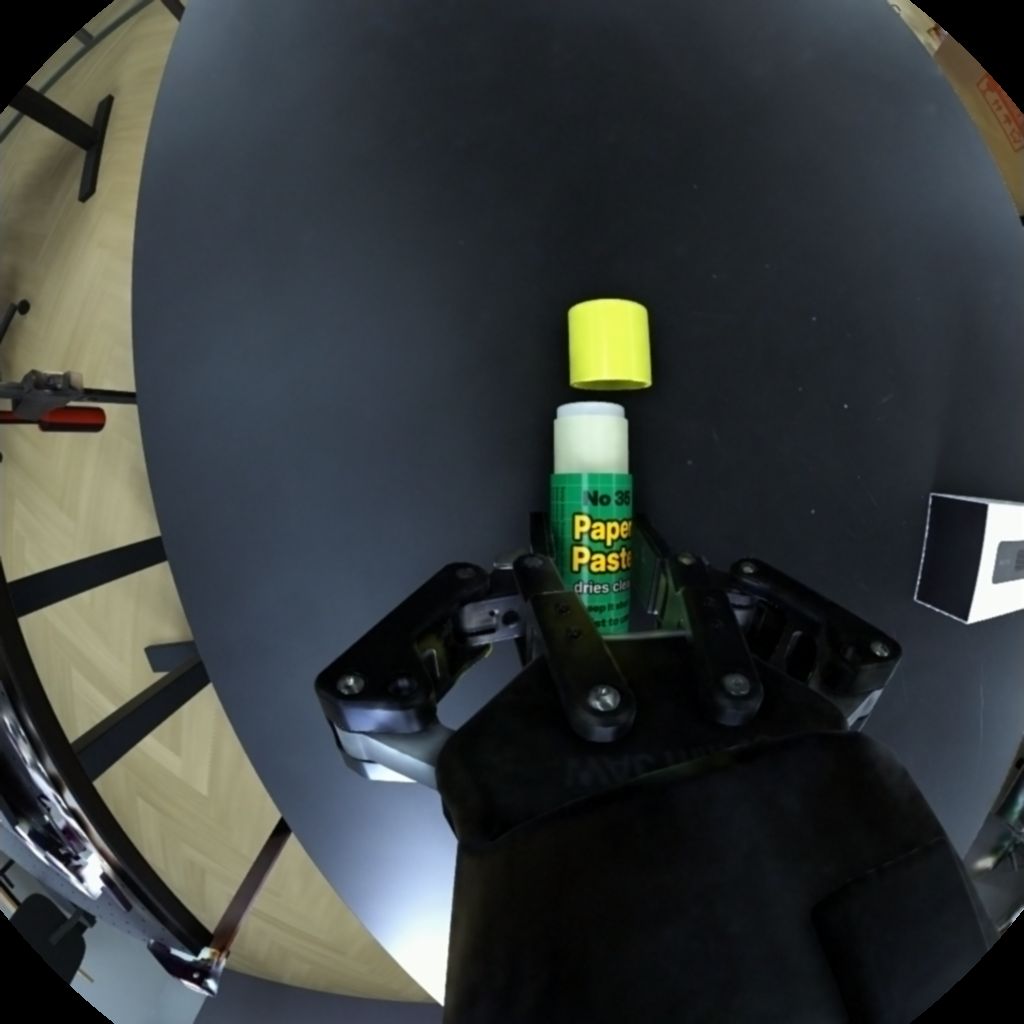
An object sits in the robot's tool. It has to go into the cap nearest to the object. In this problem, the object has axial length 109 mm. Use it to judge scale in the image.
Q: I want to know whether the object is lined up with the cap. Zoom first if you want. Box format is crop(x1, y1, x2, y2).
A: crop(400, 330, 800, 730)
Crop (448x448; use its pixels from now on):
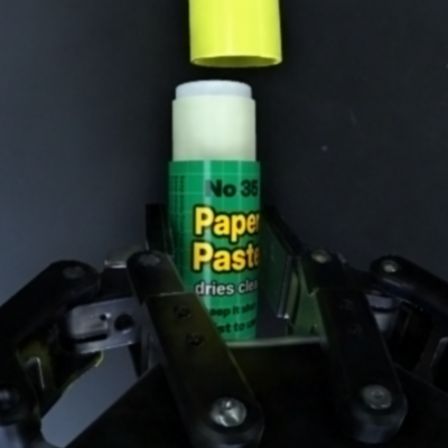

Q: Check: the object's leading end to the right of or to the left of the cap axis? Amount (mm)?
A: left, 7.7 mm

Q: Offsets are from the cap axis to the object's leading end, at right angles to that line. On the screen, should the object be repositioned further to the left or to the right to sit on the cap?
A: It should be repositioned further to the right.

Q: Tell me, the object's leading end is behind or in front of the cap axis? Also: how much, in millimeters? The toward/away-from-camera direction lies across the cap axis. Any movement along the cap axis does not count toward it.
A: Hard to tell from this view: probably between 7.0 mm in front and 4.0 mm behind. I'd look again from closer, or from another side.

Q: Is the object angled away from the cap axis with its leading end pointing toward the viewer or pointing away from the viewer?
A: away

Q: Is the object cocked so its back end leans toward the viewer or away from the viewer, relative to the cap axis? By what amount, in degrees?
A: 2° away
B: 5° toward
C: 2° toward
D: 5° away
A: B

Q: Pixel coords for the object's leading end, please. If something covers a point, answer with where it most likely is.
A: (213, 87)

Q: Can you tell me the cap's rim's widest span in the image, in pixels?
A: 83 px

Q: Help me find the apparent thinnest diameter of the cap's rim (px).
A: 11 px

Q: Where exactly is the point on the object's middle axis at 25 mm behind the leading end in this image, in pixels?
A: (214, 163)

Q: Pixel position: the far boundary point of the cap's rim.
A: (235, 66)

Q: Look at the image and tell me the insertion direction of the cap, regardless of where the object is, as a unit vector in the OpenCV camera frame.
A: [-0.02, -0.99, -0.14]

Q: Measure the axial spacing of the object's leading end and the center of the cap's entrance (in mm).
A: 8.7 mm

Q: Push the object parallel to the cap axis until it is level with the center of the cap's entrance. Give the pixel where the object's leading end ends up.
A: (212, 60)
